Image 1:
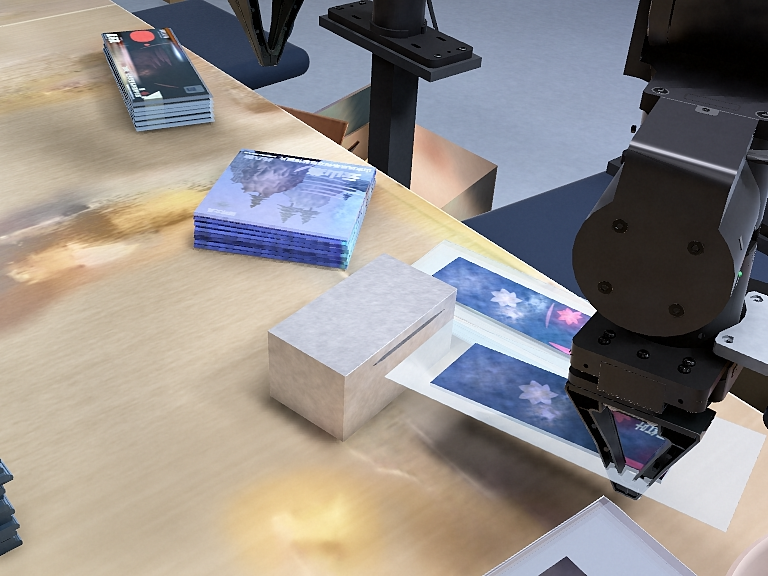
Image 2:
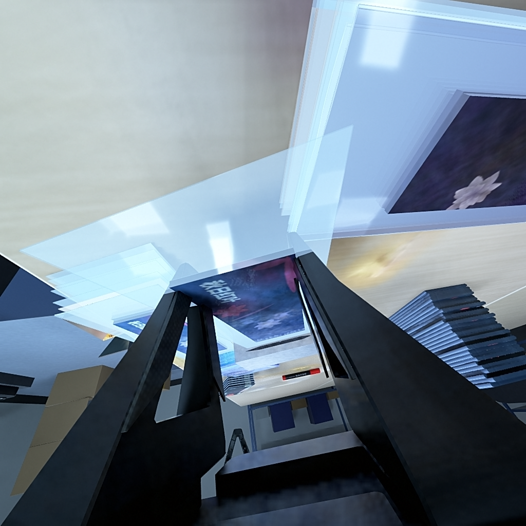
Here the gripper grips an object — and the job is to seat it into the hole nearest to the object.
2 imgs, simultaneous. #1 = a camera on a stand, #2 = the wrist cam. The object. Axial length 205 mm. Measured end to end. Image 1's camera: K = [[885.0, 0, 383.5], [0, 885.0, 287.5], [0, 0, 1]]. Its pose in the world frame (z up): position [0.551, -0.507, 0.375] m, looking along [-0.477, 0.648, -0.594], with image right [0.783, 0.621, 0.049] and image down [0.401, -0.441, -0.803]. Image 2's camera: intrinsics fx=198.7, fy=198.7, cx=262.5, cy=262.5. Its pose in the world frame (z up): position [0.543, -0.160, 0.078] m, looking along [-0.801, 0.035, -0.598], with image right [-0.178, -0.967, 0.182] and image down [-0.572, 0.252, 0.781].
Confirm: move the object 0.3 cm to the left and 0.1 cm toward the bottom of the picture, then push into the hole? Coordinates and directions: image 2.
Not yet. Tilt the object's back end 5.8 degrees toward the top of the picture, pivoting on its leading end. Then make that move, and push it straight in.
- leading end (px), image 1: (419, 346)
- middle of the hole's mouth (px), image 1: (410, 336)
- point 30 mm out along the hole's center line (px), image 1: (449, 356)
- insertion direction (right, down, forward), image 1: [-0.78, -0.40, 0.48]
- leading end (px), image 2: (280, 339)
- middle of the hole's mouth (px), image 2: (278, 343)
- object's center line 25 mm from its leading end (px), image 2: (277, 336)
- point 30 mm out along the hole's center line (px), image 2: (274, 336)
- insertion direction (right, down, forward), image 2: [0.18, 0.57, 0.80]
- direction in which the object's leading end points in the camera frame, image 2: [0.19, 0.49, 0.85]
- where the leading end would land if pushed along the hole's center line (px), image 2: (281, 342)
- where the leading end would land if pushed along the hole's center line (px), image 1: (407, 339)
